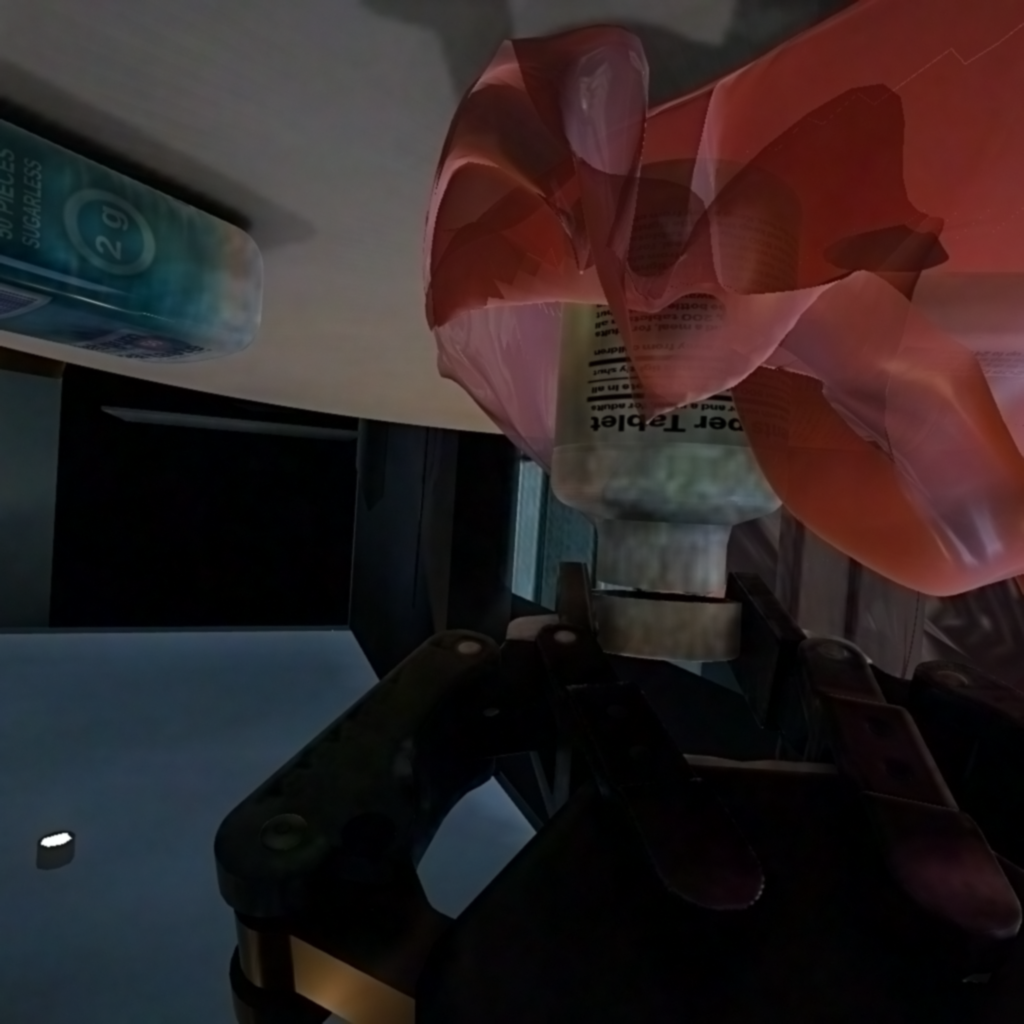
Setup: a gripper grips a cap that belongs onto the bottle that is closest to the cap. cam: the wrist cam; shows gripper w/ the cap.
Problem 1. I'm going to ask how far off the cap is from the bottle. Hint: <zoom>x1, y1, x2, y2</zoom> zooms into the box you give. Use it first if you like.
<zoom>530, 490, 770, 730</zoom>
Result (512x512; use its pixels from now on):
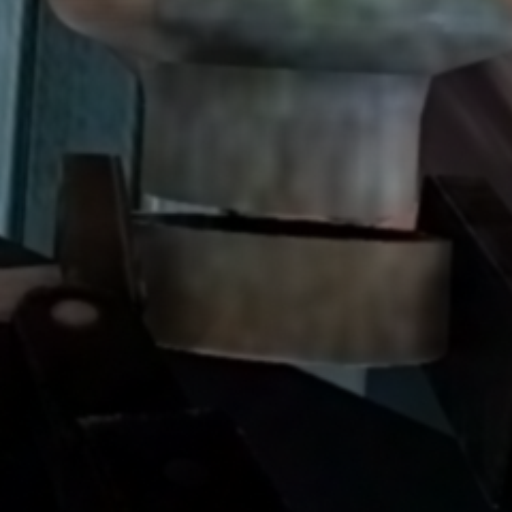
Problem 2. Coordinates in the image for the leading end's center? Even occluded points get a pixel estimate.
(274, 225)
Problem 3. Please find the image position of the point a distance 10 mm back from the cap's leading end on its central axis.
(270, 311)
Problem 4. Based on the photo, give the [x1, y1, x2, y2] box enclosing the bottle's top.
[141, 182, 413, 217]
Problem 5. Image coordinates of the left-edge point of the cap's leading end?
(107, 213)
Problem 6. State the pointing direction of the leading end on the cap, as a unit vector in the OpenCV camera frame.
[0.06, -1.00, 0.06]
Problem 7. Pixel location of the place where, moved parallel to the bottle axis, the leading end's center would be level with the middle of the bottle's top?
(275, 196)
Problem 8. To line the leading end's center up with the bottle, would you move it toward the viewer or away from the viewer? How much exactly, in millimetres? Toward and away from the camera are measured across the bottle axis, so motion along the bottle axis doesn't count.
Can't tell exactly from this view: somewhere between 10 mm toward and 0 mm. I'd look again from closer, or from another side.
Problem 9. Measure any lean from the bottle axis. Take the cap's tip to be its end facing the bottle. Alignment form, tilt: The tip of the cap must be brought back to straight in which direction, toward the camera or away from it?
The tip must be brought back 4° toward the camera.
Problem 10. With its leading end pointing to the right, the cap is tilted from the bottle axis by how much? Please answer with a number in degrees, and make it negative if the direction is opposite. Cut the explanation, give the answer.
-1
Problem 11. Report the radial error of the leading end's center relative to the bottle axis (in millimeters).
2
